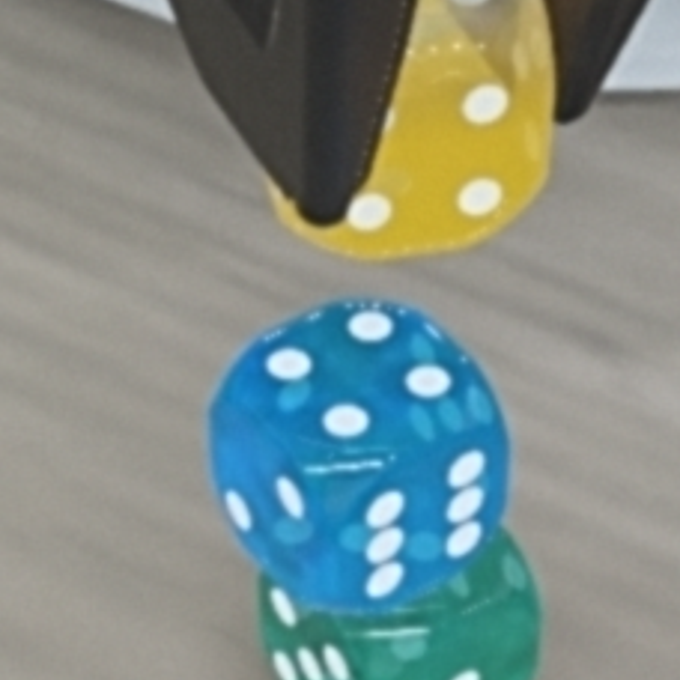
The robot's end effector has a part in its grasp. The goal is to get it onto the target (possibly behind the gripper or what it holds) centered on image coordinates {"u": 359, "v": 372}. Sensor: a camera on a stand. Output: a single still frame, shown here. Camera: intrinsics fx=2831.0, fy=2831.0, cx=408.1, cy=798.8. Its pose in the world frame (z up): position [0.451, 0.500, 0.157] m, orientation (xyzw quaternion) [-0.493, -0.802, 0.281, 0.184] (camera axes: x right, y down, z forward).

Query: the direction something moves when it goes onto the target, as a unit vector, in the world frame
[0.00, 0.00, -1.00]
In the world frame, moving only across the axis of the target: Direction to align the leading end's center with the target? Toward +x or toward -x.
-x
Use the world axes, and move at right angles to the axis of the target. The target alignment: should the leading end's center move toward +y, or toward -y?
-y
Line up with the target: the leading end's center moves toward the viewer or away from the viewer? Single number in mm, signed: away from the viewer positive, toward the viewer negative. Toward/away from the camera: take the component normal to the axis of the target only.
2
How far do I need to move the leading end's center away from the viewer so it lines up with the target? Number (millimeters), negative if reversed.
2
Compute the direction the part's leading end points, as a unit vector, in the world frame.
[0.00, -0.01, -1.00]
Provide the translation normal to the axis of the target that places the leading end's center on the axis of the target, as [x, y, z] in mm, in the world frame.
[-0.9, -2.4, 0.0]
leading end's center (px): [391, 182]
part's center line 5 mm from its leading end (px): [393, 107]
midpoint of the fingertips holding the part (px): [376, 97]
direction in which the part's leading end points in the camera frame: [-0.03, 0.63, 0.78]
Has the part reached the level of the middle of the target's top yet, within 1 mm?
no
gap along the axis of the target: 16 mm
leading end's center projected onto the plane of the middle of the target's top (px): [388, 394]
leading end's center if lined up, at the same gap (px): [360, 160]
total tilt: 1°
